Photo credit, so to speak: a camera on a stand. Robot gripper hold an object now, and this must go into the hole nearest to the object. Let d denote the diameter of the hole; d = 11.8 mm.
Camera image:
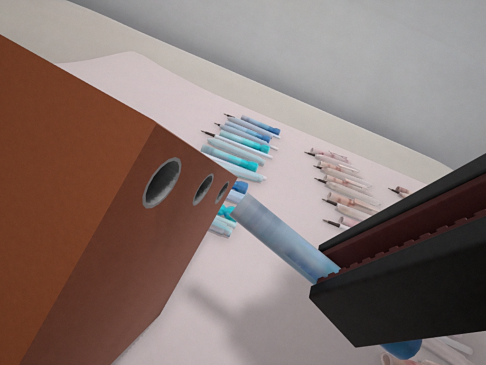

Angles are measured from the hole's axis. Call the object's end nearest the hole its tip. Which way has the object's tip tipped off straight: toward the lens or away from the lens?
Toward the lens, by 7°.
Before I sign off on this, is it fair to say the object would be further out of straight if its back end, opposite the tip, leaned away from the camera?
Yes
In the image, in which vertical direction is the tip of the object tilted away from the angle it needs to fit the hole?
Up
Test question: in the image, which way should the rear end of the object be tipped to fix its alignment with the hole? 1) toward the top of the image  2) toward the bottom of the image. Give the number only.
1
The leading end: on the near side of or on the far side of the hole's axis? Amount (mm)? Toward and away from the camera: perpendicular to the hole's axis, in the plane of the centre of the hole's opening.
1.6 mm to the near side
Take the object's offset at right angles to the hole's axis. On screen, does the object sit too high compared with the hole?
Yes
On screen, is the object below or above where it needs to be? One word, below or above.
above
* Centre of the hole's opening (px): x=203, y=189
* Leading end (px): x=238, y=203
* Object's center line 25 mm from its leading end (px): x=293, y=248
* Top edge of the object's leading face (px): x=247, y=191
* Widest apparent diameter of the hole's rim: 32 px
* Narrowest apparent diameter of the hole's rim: 8 px
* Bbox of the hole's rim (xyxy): [194, 175, 212, 203]
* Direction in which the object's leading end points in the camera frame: [-0.77, -0.63, 0.04]
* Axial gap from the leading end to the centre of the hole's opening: 14.0 mm
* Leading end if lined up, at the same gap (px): x=235, y=208
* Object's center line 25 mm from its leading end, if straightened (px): x=300, y=240
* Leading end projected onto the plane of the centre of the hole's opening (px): x=205, y=184
